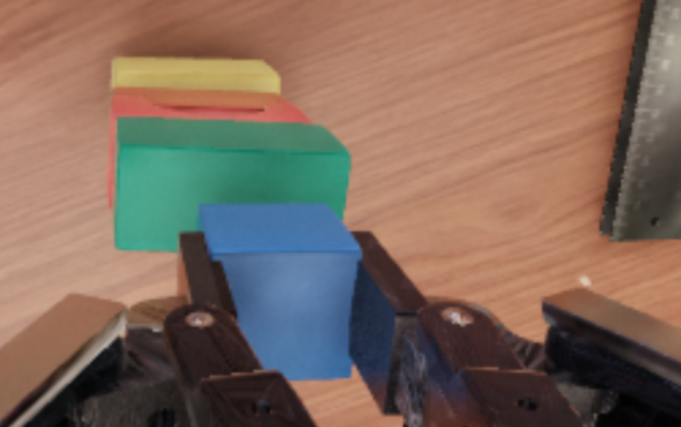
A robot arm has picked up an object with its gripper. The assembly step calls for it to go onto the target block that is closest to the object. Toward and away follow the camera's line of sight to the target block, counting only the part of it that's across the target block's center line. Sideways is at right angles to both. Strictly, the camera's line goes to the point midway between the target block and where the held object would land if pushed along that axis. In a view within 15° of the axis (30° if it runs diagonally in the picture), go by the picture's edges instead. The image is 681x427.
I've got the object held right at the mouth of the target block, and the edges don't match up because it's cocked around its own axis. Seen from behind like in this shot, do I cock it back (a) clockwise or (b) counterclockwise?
a
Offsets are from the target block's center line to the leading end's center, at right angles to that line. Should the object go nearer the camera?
Yes
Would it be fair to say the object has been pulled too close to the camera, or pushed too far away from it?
pushed
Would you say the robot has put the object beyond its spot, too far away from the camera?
Yes
